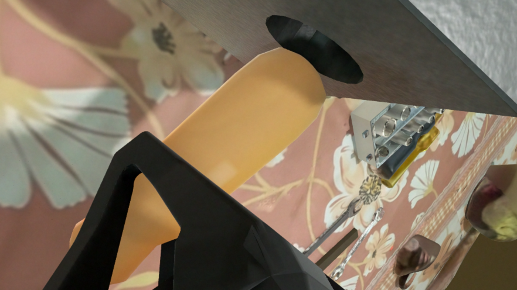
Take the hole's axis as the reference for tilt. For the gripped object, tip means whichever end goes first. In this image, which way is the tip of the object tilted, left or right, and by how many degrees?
Right, 13 degrees
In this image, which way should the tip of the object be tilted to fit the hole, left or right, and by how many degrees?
Left, 13 degrees
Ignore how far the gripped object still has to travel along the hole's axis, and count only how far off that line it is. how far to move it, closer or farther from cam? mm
closer, 8.5 mm
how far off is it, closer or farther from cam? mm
farther, 8.5 mm
